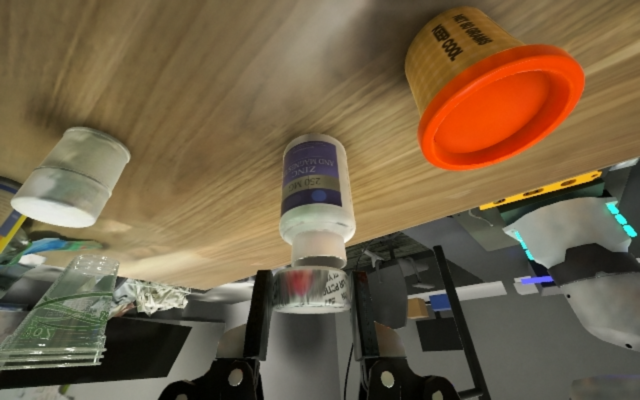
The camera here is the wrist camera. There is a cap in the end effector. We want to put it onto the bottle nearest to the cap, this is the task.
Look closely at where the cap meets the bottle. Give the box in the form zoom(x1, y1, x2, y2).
zoom(220, 220, 360, 360)
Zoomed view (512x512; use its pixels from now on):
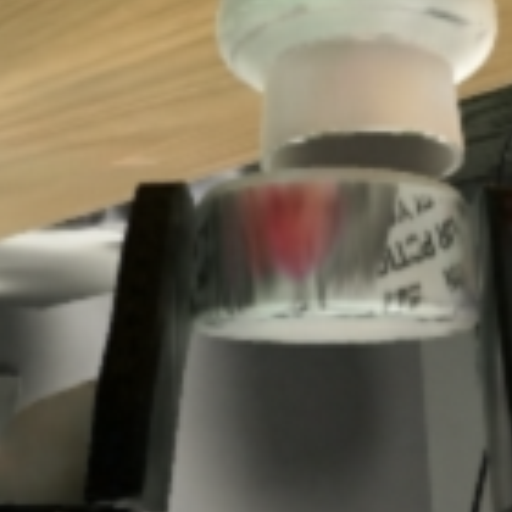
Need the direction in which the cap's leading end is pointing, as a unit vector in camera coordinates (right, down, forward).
[-0.02, -0.87, 0.49]
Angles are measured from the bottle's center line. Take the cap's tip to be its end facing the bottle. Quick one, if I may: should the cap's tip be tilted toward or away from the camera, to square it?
Away
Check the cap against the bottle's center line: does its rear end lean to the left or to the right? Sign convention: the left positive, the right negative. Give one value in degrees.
+1
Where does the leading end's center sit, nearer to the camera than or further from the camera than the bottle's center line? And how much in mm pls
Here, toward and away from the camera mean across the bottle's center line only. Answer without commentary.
nearer, 2 mm
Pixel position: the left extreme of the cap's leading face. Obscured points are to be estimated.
(199, 199)
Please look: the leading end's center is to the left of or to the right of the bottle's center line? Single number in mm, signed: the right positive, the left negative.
-5
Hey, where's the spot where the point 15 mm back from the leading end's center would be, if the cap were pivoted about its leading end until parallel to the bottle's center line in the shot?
(333, 307)
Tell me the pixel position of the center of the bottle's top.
(362, 164)
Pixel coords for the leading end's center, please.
(331, 197)
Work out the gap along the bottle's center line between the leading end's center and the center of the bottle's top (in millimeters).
5 mm
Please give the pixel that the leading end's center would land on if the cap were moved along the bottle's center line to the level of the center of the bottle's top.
(330, 162)
